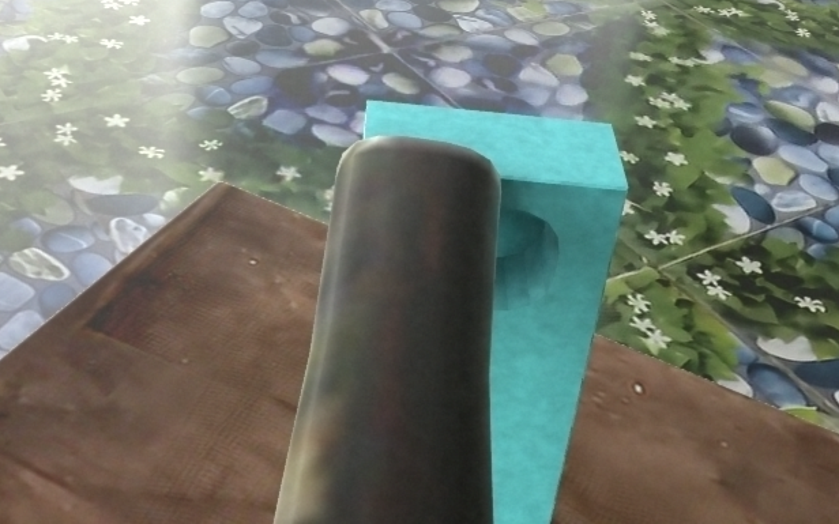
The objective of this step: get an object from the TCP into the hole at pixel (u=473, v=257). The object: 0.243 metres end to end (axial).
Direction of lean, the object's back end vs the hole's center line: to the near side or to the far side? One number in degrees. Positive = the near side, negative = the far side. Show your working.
If it were straight, the object would be seen about 33° from end-on
It's seen about 30° from end-on
Its back end leans 33 - 30 = 3° to the near side, so its leading end points to the far side
Final answer: 3
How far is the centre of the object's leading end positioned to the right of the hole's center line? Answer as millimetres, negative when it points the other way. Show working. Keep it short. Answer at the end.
Leading end at (417, 187), hole at (473, 257)
Gap along the axis ≈ 2.8 mm
Pushed straight in, it lands at (417, 179)
Its miss has a component of 53.3 px left
Scale that way ≈ 5.53 px/mm
Offset = 53.3 / 5.53 = 9.6 mm
Final answer: -9.6
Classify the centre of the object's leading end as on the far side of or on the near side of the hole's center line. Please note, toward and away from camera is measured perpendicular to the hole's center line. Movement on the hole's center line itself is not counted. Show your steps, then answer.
Leading end at (417, 187), hole at (473, 257)
Gap along the axis ≈ 2.8 mm
Pushed straight in, it lands at (417, 179)
Its miss has a component of 80.0 px to the near side
Scale that way ≈ 4.56 px/mm
Offset = 80.0 / 4.56 = 17.5 mm
Final answer: near side
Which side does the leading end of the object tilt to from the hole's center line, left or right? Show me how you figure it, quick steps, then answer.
Leading end at (417, 187)
50 mm back along its center line: (399, 367)
If it were straight, that would be at (417, 383)
The difference has a component of 16.7 px left
At about 7.13 px/mm, that's 16.7 / 7.13 = 2.3 mm
Its back end leans asin(2.3 / 50) = 3° that way, so its leading end points right
Final answer: right
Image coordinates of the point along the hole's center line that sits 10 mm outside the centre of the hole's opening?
(475, 291)
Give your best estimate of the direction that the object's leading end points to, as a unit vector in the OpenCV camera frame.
[0.08, -0.43, 0.90]
